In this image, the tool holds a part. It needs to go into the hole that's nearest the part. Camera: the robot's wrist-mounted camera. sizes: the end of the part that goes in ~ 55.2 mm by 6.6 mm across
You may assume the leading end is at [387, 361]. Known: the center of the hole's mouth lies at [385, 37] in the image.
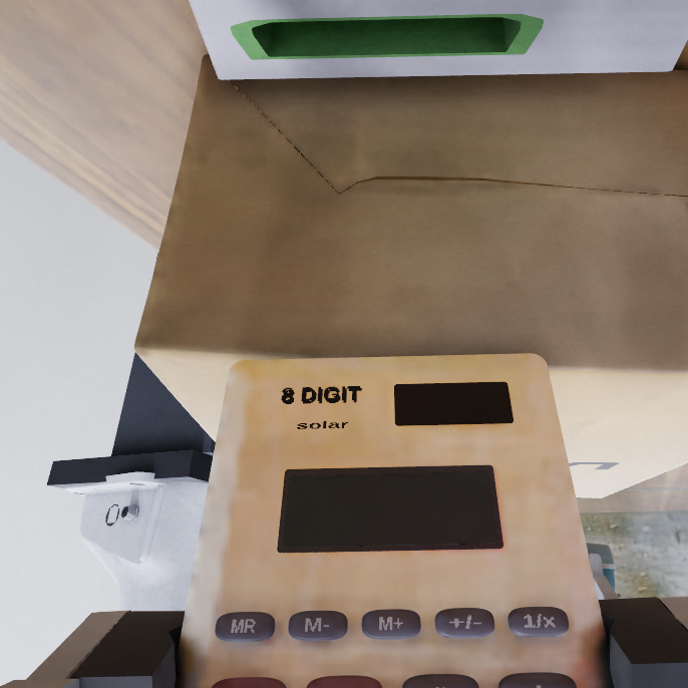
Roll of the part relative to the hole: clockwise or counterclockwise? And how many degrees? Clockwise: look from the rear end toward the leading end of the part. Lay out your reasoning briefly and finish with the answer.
Across its leading end, its midline runs from [236, 365] to [539, 357]
Matched to the hole, that would run from [236, 366] to [539, 356]
So it's rolled about 1° clockwise
So: clockwise, 1°

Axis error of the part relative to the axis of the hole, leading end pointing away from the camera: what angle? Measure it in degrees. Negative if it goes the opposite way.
+12

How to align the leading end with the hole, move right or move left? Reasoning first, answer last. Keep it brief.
Leading end at [387, 361], hole at [385, 37]
Gap along the axis ≈ 70.9 mm
Pushed straight in, it lands at [393, 75]
Its miss has a component of 8.8 px right
Scale that way ≈ 4.46 px/mm
Offset = 8.8 / 4.46 = 2.0 mm
So: left

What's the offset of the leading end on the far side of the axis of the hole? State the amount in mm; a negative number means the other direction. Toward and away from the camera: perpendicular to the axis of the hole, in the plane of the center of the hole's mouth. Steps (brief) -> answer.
Leading end at [387, 361], hole at [385, 37]
Gap along the axis ≈ 70.9 mm
Pushed straight in, it lands at [393, 75]
Its miss has a component of 37.6 px farther from the camera
Scale that way ≈ 3.75 px/mm
Offset = 37.6 / 3.75 = 10.0 mm
So: +10.0

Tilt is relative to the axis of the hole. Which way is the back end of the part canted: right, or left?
It's canted right.

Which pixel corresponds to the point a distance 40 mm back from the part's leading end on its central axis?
[391, 612]

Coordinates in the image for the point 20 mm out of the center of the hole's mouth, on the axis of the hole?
[383, 106]

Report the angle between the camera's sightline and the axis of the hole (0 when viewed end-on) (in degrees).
38°

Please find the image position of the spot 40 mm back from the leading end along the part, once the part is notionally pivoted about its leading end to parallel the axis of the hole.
[381, 616]

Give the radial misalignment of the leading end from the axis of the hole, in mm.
10.2 mm
